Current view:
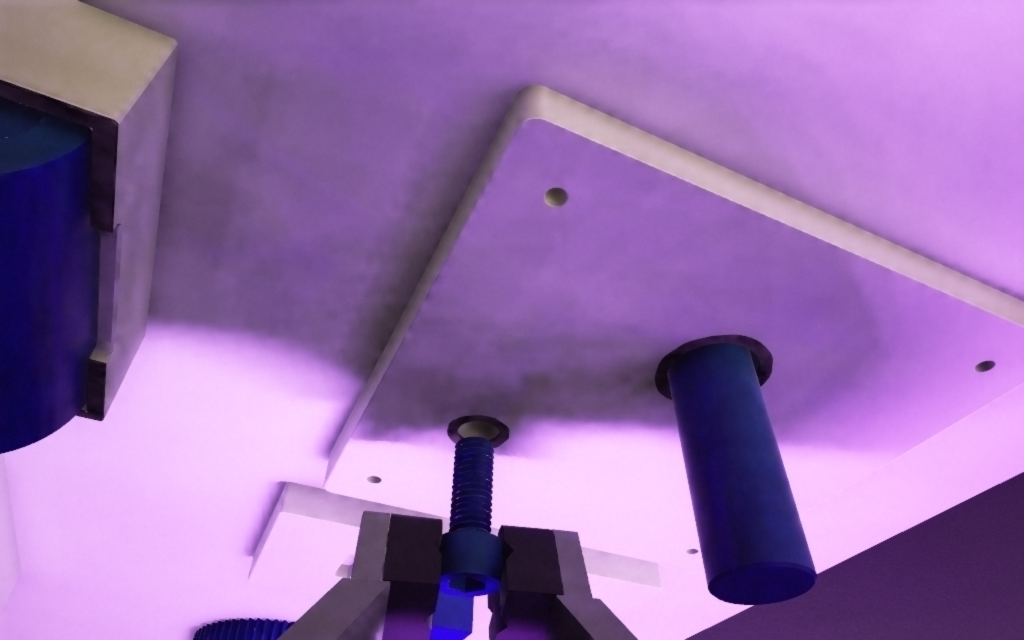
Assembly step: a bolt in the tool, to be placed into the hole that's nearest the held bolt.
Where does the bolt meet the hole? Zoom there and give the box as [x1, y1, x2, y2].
[330, 280, 600, 550]
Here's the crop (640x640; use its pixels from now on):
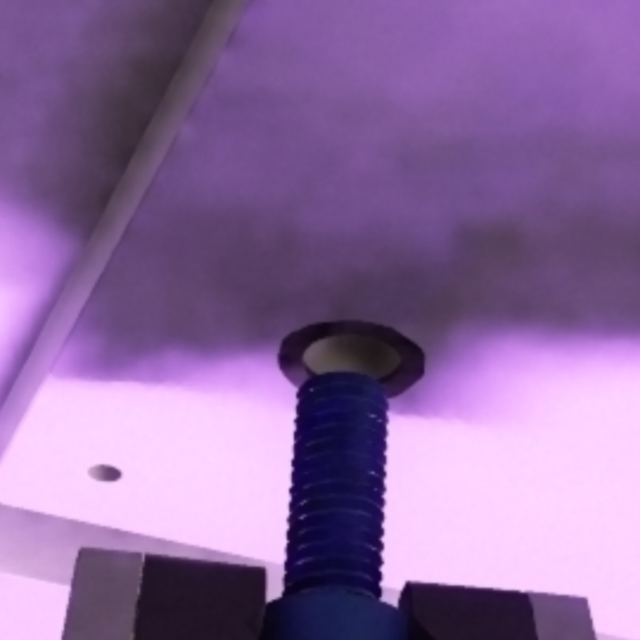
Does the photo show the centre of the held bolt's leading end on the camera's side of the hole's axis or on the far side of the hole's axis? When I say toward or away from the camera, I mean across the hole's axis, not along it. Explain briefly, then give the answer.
Leading end at (343, 394), hole at (351, 362)
Gap along the axis ≈ 4.3 mm
Pushed straight in, it lands at (345, 352)
Its miss has a component of 9.7 px towards the camera
Scale that way ≈ 6.27 px/mm
Offset = 9.7 / 6.27 = 1.5 mm
Answer: Camera's side
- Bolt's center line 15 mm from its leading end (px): (334, 559)
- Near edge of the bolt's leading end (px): (344, 370)
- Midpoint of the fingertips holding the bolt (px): (321, 619)
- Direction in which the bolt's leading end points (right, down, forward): [0.01, -0.76, 0.65]
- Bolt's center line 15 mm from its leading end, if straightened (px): (335, 556)
